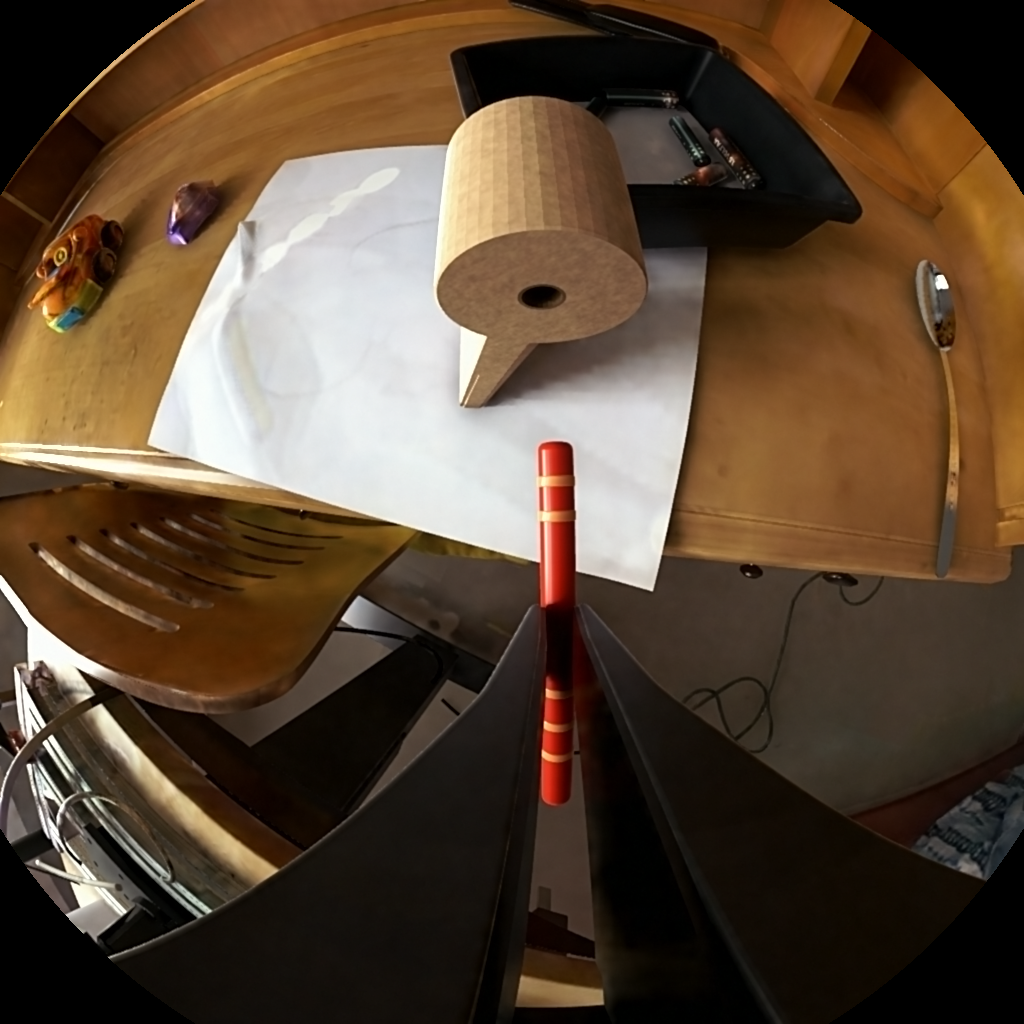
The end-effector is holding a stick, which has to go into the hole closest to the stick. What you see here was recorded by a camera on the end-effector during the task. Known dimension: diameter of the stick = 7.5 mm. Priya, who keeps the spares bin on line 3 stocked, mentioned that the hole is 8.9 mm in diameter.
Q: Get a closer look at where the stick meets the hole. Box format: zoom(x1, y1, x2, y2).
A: zoom(320, 230, 700, 610)
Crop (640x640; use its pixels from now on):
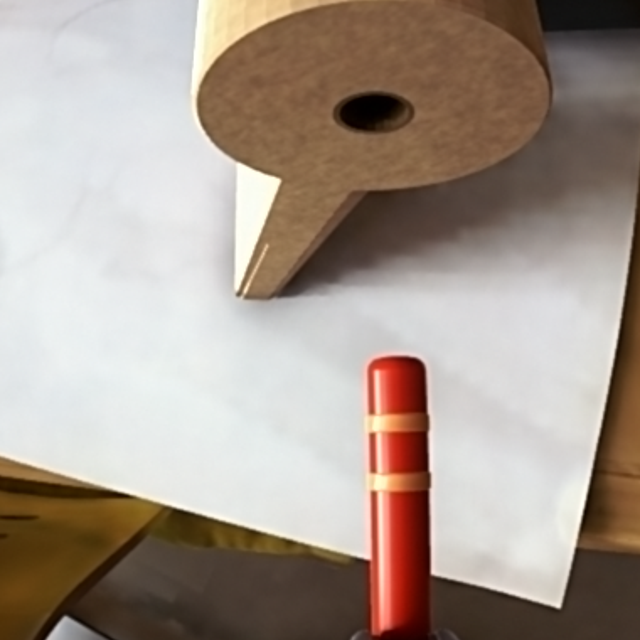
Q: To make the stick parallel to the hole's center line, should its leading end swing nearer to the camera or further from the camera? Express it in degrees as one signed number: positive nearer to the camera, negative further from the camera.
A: -5.7
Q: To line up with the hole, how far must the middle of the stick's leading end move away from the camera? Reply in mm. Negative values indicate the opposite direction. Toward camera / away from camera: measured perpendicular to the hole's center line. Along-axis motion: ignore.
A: -2.3
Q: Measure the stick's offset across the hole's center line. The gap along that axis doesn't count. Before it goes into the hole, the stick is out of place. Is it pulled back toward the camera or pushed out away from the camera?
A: Pushed out
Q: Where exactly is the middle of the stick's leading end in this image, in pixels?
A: [396, 357]
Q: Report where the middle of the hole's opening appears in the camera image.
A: [373, 113]
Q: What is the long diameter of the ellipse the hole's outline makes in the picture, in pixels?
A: 70
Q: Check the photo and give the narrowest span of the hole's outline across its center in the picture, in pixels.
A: 36
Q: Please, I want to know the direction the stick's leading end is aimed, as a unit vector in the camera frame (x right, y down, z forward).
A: [-0.03, -1.00, -0.04]
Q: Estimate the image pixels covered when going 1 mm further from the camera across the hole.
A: 4.0
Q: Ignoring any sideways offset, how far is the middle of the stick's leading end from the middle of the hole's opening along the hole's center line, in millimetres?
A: 32.7 mm
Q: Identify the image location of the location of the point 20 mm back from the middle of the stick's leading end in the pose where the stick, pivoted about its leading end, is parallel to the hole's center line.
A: [400, 526]
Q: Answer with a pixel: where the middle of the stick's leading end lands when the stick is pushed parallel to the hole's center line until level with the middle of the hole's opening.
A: [384, 122]
